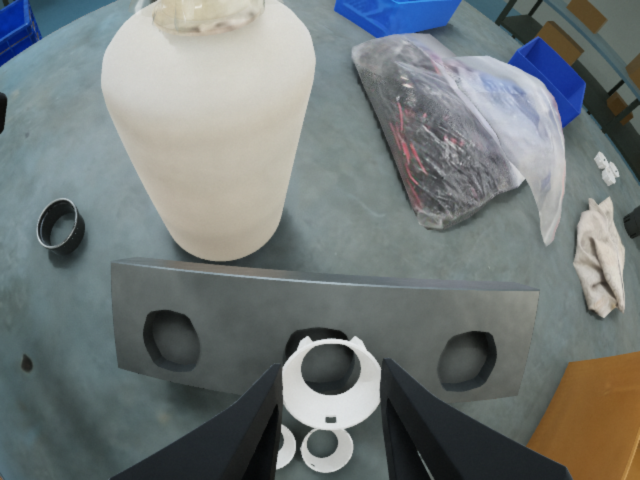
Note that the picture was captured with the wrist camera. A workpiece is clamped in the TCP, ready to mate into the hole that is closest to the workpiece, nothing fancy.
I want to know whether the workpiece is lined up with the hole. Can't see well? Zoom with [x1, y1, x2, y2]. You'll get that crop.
[250, 250, 420, 420]
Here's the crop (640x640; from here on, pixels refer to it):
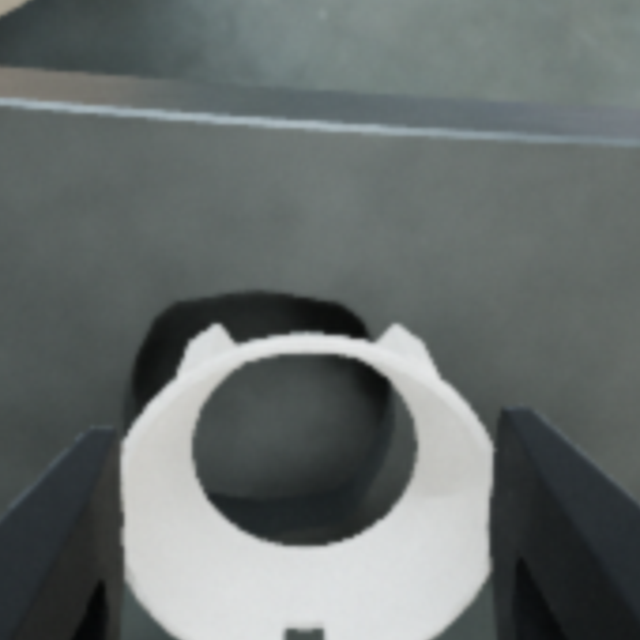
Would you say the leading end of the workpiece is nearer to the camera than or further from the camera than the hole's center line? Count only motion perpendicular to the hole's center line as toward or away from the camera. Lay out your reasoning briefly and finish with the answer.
Leading end at [304, 451], hole at [258, 418]
Gap along the axis ≈ 21.5 mm
Pushed straight in, it lands at [303, 379]
Its miss has a component of 40.6 px nearer to the camera
Scale that way ≈ 7.02 px/mm
Offset = 40.6 / 7.02 = 5.8 mm
Final answer: Nearer
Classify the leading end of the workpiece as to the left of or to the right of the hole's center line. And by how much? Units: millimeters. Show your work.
Leading end at [304, 451], hole at [258, 418]
Gap along the axis ≈ 21.5 mm
Pushed straight in, it lands at [303, 379]
Its miss has a component of 44.4 px to the right
Scale that way ≈ 7.81 px/mm
Offset = 44.4 / 7.81 = 5.7 mm
Final answer: Right, 5.7 mm
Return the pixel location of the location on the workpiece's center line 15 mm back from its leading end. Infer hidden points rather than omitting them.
[306, 511]
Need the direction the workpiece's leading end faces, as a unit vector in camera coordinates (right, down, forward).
[0.02, -0.01, 1.00]
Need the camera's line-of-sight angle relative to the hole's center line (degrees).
24°
